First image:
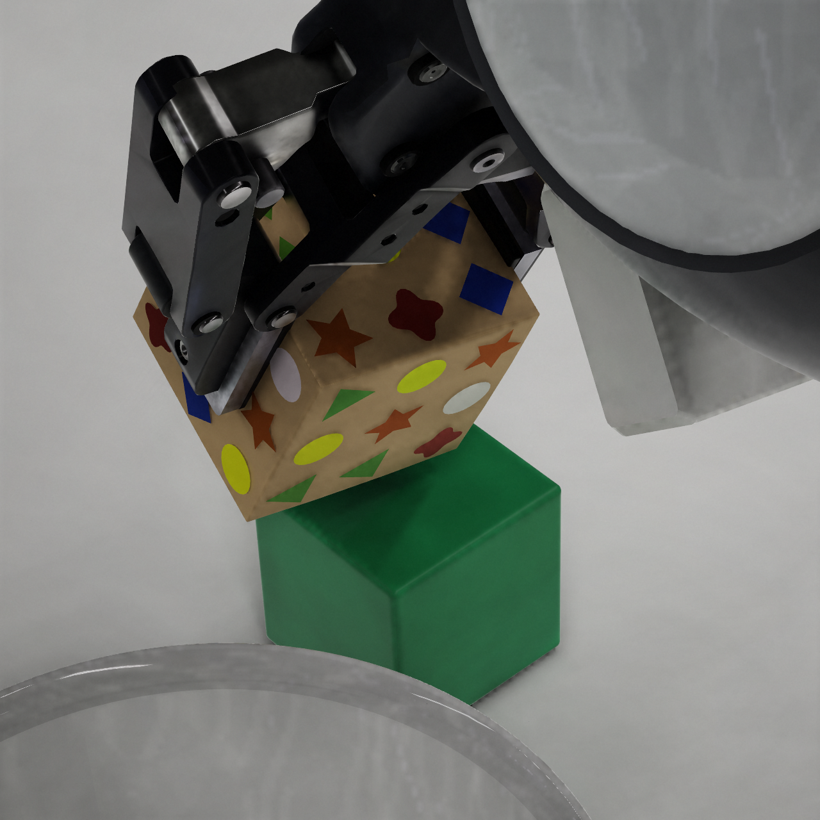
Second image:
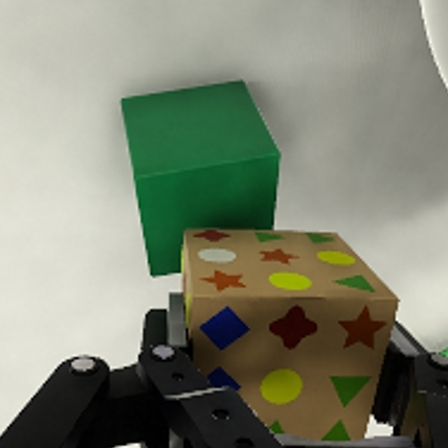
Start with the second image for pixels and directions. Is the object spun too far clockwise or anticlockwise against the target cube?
clockwise

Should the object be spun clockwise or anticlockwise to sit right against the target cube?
anticlockwise

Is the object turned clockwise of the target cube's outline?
Yes.

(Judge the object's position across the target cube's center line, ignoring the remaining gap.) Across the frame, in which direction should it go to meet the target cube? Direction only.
left

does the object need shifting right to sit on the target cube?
no

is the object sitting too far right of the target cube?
yes

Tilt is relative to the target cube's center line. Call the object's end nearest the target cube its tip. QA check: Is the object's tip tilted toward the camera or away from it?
The tip is tilted 25° away from the camera.

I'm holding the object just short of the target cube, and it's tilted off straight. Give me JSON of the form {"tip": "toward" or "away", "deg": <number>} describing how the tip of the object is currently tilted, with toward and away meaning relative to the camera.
{"tip": "away", "deg": 25}

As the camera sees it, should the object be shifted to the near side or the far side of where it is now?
the near side

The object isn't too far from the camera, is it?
Yes, it is.
